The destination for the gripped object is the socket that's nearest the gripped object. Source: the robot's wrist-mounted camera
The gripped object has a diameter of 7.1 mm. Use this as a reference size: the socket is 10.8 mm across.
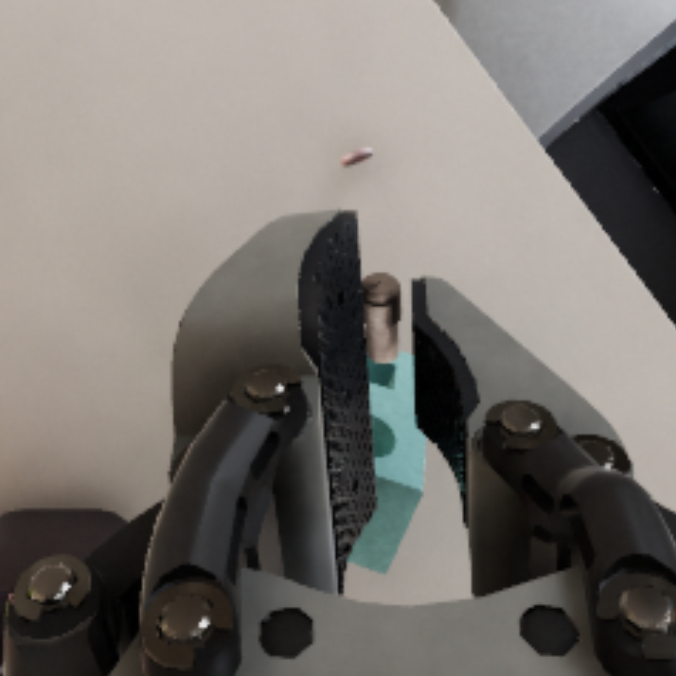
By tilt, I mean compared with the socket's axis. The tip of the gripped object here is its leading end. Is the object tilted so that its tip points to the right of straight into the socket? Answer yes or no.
yes
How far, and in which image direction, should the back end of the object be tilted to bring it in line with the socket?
18° to the right
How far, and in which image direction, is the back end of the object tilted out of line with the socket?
18° to the left
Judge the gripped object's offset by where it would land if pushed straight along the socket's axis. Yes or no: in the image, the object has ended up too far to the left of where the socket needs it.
Yes
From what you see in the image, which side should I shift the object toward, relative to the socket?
The right
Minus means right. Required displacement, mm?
-2.9 mm
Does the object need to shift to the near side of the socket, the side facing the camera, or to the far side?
far
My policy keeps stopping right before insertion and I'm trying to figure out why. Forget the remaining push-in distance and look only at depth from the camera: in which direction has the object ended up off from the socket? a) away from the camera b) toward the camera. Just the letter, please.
b
